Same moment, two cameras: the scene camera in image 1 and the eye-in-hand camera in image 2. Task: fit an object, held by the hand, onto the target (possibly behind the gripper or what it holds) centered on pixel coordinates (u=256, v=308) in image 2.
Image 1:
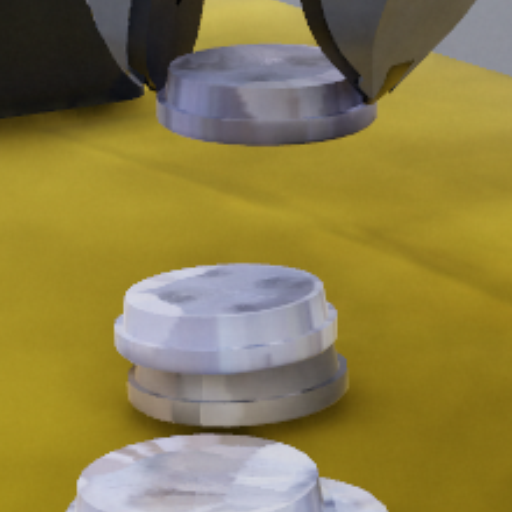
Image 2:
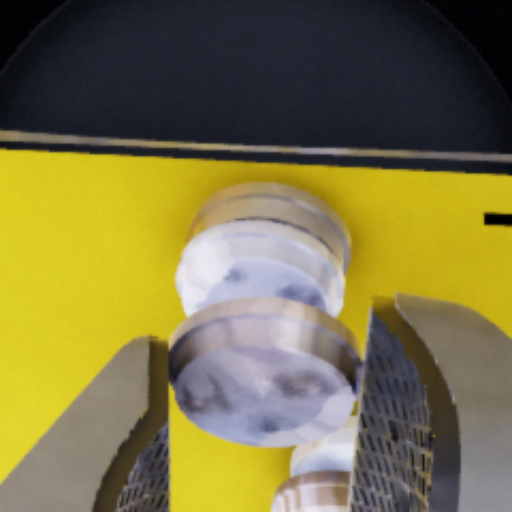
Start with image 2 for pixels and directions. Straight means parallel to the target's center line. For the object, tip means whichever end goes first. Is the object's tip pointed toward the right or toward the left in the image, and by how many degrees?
Toward the left, 3°

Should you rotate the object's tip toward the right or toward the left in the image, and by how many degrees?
Toward the right, 3°

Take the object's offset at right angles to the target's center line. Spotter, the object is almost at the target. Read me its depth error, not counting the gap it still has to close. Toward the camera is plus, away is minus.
+12.2 mm

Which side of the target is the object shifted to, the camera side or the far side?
The camera side, 12.2 mm.

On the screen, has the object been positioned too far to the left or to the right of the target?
It has been positioned too far to the right.
